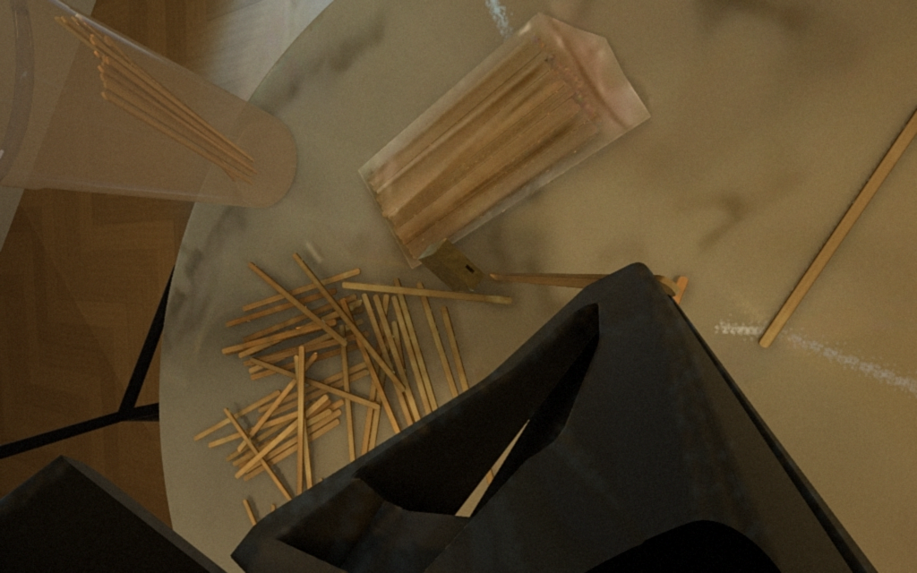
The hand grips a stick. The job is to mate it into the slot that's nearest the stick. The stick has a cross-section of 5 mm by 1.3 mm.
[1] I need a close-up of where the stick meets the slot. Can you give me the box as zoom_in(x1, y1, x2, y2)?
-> zoom_in(420, 230, 520, 330)
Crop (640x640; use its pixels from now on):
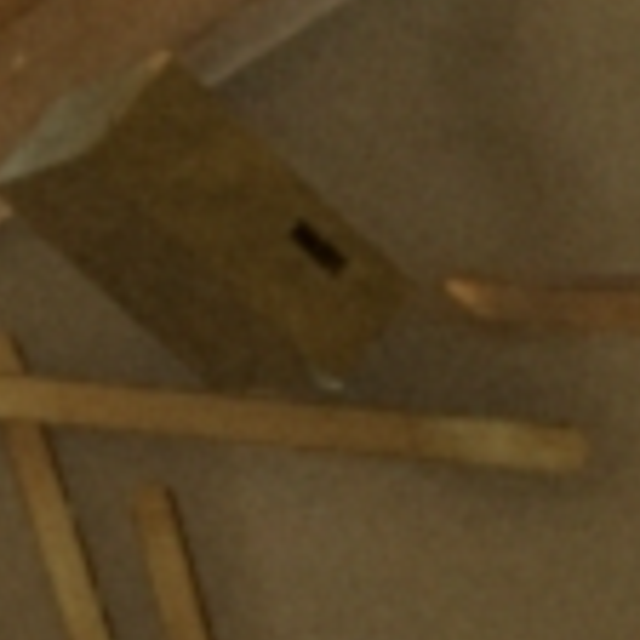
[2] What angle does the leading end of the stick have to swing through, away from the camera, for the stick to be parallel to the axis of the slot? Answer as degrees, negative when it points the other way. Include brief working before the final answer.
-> If it were straight, the stick would be seen about 27° from end-on
It's seen about 14° from end-on
Its rear end leans 27 - 14 = 13° closer to the camera, so its leading end points farther from the camera
So: -13
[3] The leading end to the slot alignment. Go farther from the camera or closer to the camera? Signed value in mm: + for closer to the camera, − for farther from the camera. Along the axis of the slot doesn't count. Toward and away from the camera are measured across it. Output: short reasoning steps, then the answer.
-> Leading end at (467,294), slot at (318,248)
Gap along the axis ≈ 9.9 mm
Pushed straight in, it lands at (416,300)
Its miss has a component of 90.4 px farther from the camera
Scale that way ≈ 10.41 px/mm
Offset = 90.4 / 10.41 = 8.7 mm
So: 8.7
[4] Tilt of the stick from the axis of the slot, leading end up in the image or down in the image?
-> up
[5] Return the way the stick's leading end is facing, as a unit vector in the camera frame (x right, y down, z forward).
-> [-0.16, -0.04, 0.99]
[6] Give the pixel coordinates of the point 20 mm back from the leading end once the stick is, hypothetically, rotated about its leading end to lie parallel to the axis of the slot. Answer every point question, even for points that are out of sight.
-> (585,282)
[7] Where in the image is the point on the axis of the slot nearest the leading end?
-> (365,240)
